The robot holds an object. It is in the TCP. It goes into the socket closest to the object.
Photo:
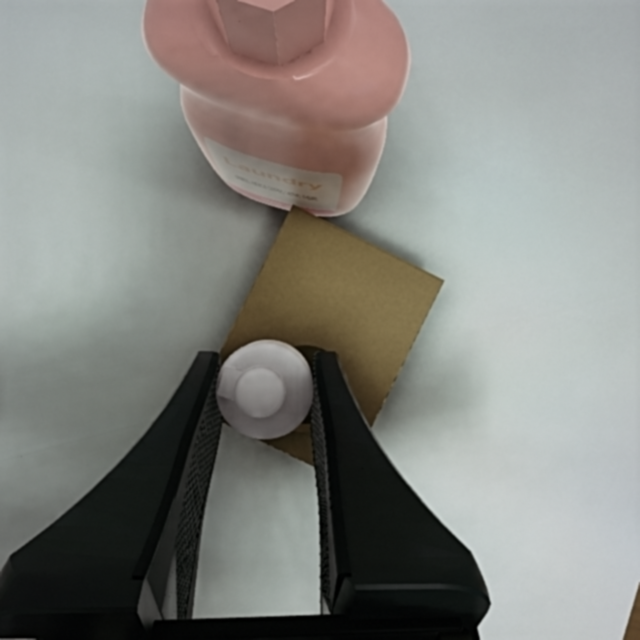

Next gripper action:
Move the object 10 mm right and 3 mm down in the image. Then push it straight in.
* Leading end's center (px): (268, 383)
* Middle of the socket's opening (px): (304, 388)
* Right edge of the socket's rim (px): (348, 388)
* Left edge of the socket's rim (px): (261, 388)
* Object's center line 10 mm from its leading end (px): (265, 388)
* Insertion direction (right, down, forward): [-0.03, -0.02, 1.00]
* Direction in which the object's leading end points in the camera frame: [-0.03, 0.00, 1.00]
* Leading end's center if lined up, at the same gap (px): (304, 394)
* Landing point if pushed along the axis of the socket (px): (271, 379)
